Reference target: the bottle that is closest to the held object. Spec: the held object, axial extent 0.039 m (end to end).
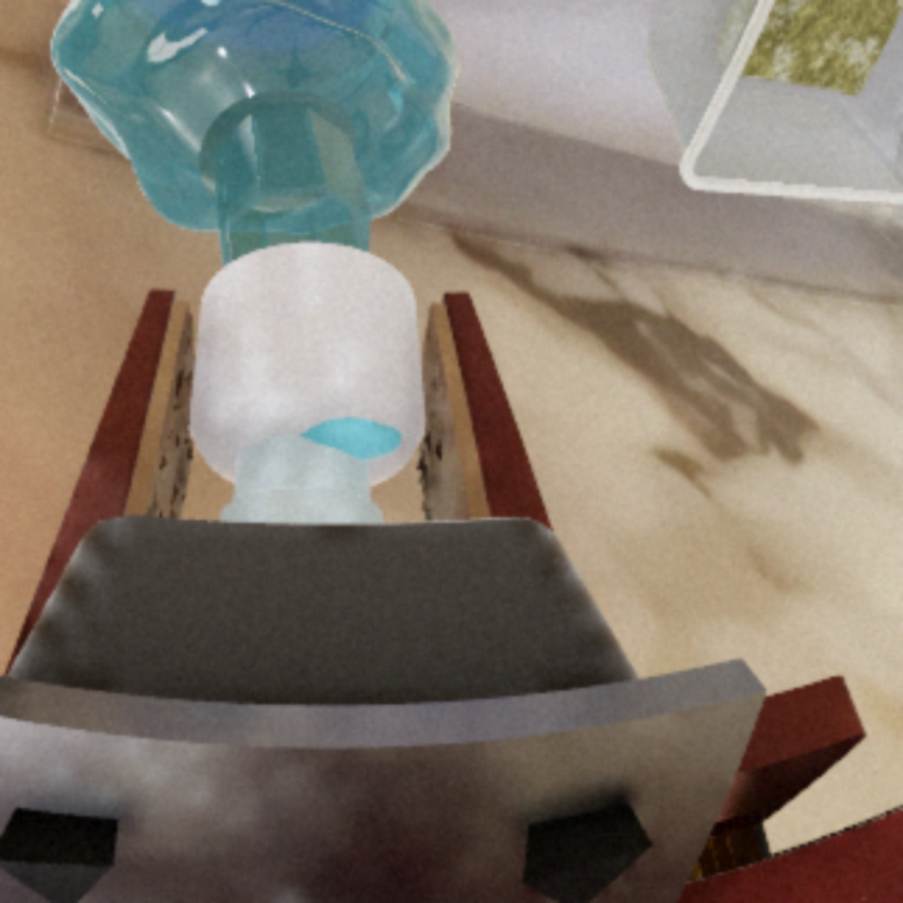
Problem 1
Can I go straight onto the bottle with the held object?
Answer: No. Swing the held object's rear end 8° right and 3° closer to the camera, pivoting on its leading end. Then push it straight on.
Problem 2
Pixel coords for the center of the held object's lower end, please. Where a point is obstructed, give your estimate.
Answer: (308, 313)
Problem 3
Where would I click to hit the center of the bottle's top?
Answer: (295, 244)
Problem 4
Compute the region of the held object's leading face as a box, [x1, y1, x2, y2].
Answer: [201, 242, 414, 372]
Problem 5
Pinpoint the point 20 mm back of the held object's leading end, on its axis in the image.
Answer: (307, 433)
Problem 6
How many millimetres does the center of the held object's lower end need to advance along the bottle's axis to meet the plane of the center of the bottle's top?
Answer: 15.1 mm
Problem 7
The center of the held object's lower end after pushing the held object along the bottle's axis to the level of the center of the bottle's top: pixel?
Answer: (296, 242)
